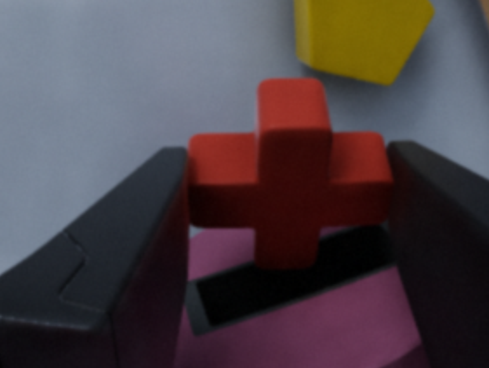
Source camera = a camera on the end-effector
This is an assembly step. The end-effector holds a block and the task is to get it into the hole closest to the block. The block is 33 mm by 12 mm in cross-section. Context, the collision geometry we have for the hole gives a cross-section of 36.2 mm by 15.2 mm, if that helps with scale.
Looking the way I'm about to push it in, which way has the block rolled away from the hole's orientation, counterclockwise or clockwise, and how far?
Clockwise, 15°.
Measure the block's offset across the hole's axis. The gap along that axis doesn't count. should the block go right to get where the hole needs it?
yes
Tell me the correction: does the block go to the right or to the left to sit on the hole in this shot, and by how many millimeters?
To the right, 1.9 millimeters
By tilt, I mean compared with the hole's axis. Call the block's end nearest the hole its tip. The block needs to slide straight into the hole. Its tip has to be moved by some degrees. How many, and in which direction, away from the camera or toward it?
21 degrees, toward the camera.
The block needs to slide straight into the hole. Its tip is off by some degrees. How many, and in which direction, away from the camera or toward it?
21 degrees, away from the camera.
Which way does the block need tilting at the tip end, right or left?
Right
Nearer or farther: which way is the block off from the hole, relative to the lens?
Farther
